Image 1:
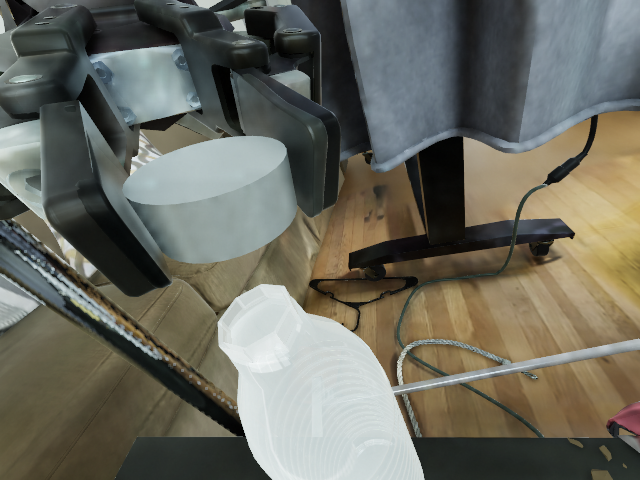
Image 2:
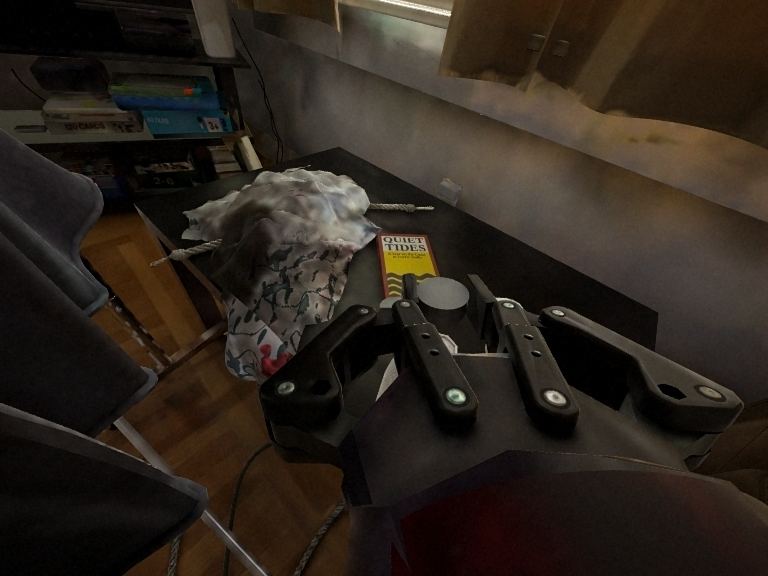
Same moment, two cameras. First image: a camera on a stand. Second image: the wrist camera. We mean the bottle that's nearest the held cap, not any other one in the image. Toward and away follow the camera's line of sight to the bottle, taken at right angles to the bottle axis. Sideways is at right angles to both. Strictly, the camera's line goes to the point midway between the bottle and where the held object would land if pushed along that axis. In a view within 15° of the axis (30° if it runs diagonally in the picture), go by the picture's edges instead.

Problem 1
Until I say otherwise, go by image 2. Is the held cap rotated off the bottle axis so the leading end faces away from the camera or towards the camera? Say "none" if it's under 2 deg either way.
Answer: towards

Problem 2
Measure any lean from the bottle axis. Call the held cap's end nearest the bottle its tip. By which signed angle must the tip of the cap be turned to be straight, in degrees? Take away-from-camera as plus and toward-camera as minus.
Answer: +4.7°

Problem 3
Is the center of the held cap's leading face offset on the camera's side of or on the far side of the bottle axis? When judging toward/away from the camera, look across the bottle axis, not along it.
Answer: far side

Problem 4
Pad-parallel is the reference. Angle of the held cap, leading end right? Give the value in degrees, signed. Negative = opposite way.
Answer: -0.1
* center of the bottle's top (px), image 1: (253, 314)
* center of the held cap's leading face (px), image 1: (230, 215)
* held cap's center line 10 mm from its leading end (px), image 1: (213, 172)
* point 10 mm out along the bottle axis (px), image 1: (237, 291)
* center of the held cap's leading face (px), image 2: (440, 307)
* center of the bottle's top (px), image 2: (440, 347)
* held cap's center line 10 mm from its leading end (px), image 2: (442, 294)
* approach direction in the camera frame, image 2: [-0.14, 0.67, 0.73]
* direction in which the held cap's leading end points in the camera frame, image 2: [0.01, 0.79, 0.61]
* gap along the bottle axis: 32.6 mm
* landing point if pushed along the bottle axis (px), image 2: (426, 337)
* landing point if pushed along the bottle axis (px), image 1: (288, 308)

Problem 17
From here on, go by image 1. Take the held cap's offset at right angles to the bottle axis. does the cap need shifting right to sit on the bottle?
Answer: no

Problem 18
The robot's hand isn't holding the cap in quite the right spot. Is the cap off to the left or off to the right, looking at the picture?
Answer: It's off to the right.
